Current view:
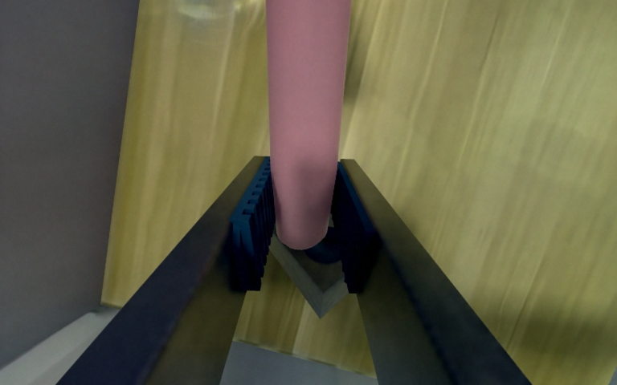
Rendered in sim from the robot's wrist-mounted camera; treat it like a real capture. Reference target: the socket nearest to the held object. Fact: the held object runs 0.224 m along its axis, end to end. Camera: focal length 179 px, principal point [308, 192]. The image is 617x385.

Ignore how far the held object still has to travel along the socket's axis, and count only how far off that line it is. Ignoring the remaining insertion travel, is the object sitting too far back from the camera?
No.
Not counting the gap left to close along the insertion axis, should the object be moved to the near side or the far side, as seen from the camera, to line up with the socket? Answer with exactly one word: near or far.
far
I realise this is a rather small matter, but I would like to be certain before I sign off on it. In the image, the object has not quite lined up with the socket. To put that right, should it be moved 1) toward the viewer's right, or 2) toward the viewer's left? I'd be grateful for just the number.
1
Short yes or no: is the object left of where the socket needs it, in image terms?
Yes
